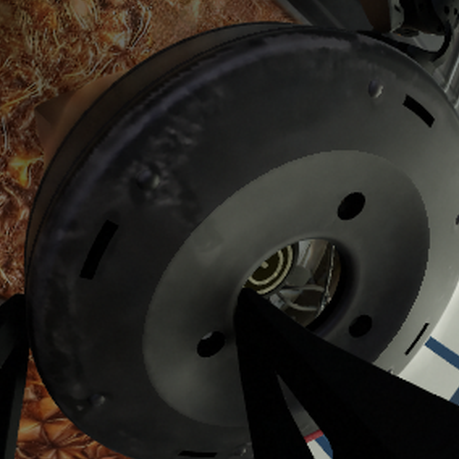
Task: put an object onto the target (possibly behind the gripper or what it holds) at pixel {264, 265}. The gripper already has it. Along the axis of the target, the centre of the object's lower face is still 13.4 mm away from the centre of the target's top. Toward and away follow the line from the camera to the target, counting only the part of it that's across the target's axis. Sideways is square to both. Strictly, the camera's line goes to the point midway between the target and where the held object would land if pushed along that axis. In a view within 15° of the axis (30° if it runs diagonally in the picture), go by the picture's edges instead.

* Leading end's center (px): (264, 263)
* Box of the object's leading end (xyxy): [24, 21, 427, 417]
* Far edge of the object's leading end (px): (360, 342)
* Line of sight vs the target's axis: 45 degrees
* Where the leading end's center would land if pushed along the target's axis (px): (243, 247)
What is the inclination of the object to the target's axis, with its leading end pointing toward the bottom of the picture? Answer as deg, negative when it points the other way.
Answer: -7
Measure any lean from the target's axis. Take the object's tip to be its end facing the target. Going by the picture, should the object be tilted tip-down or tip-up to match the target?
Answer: tip-down
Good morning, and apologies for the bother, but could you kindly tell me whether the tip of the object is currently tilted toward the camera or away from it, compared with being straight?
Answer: Away
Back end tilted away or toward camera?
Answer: toward
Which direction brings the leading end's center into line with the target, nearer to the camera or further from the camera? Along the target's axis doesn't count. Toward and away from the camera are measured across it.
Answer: Further
